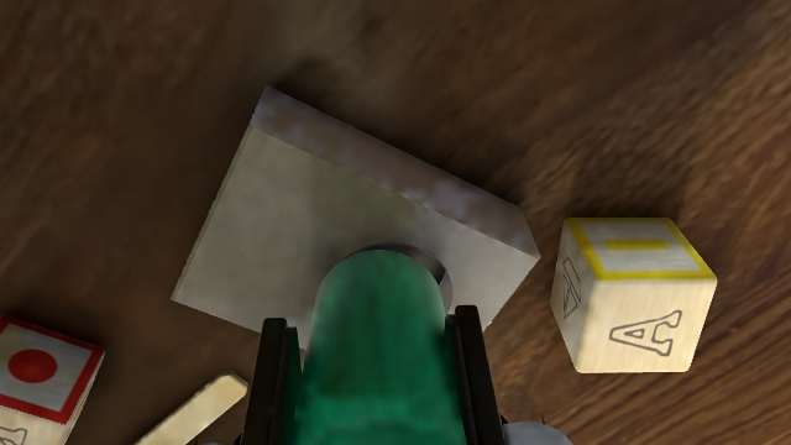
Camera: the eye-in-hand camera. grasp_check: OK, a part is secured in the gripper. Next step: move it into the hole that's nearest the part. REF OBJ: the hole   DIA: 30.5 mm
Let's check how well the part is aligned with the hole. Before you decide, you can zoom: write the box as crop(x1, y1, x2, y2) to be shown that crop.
crop(190, 45, 590, 445)
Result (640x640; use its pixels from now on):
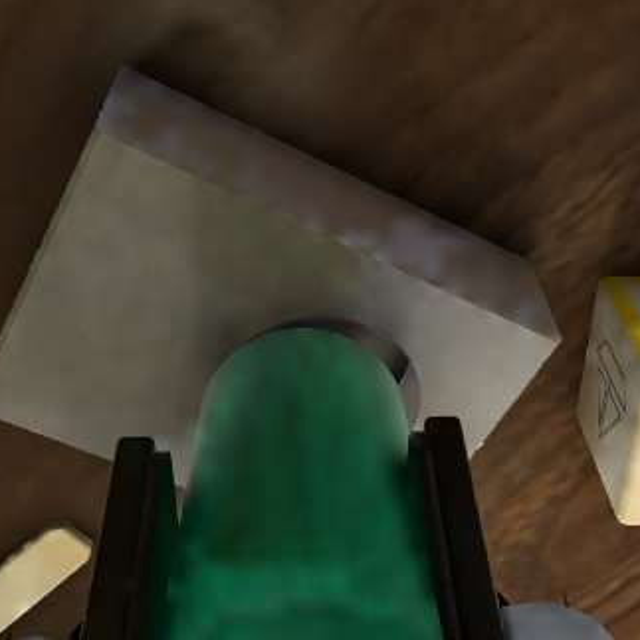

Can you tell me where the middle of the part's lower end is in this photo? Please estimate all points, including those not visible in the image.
[302, 418]

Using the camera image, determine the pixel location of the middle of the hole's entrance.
[319, 402]

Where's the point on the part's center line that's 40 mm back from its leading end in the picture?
[304, 595]

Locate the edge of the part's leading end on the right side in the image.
[404, 415]

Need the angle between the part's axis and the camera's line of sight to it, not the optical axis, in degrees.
29°

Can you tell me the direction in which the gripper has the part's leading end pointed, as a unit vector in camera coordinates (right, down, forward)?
[-0.03, -0.36, 0.93]

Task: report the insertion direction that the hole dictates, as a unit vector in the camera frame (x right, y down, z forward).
[-0.03, -0.51, 0.86]

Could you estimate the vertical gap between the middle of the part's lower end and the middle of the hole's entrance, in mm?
5.8 mm

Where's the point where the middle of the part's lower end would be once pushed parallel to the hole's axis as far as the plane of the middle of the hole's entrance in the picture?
[302, 394]

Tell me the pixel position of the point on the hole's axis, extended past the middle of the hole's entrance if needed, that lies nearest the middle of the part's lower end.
[320, 426]

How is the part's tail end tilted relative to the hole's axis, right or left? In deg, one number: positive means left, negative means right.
0

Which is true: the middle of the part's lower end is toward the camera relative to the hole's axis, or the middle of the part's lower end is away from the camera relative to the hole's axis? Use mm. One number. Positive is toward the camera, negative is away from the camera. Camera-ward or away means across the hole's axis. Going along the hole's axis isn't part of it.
1.6

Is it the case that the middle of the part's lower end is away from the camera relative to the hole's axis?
No

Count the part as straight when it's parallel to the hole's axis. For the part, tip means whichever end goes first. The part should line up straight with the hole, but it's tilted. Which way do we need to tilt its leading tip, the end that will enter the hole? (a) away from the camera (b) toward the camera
b
